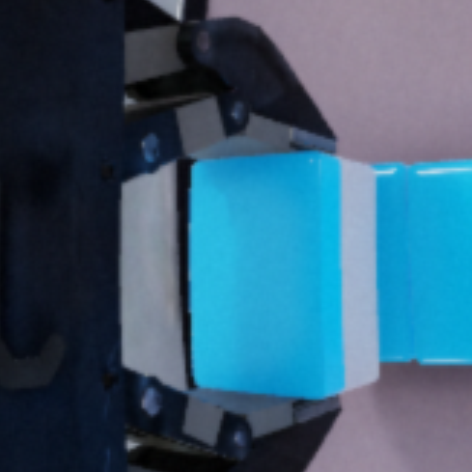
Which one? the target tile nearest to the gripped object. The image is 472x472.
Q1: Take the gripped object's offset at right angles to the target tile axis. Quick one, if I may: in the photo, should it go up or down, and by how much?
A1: Up, 2.0 mm
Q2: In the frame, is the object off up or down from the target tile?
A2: down
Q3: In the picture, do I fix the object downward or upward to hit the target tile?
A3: Fix it upward in the picture.
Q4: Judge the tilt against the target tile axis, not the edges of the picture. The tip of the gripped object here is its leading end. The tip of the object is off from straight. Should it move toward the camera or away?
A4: away
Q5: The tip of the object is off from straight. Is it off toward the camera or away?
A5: toward
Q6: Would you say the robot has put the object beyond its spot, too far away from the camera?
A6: Yes
